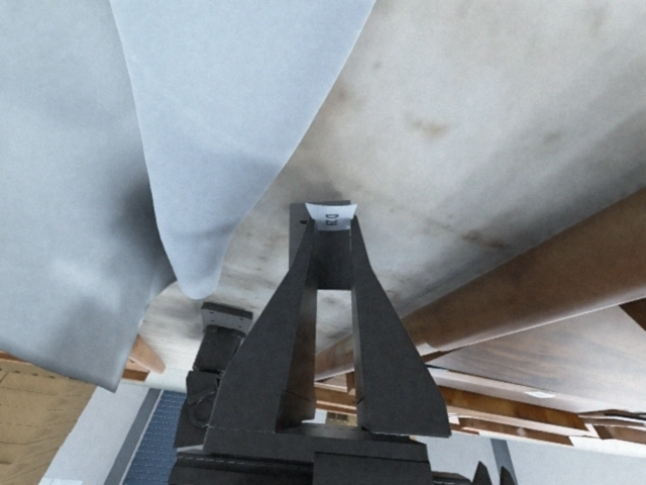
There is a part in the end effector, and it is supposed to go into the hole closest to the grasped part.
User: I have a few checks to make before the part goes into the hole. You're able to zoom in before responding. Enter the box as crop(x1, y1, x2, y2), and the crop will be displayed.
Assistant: crop(260, 140, 400, 280)
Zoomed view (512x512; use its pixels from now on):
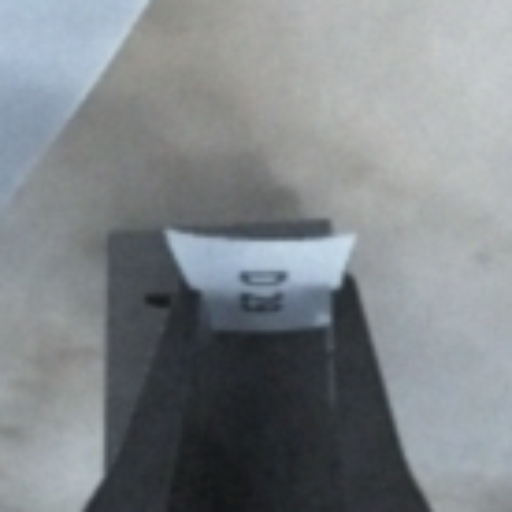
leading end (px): (270, 328)
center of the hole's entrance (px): (206, 301)
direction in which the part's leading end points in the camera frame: [0.06, 0.19, 0.98]
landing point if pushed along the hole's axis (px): (271, 329)

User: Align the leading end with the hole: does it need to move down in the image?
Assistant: no

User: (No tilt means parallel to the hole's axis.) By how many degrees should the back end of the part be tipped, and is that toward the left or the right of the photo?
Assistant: 8°, toward the left.

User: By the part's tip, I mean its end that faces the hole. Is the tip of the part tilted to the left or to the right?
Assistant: The tip is tilted to the left.

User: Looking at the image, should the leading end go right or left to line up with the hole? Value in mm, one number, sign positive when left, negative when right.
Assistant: 9.7

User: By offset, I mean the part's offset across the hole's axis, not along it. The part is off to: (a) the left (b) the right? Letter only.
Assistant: b

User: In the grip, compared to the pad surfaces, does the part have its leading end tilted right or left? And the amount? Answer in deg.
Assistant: left, 2°

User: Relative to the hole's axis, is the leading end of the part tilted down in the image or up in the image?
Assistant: down
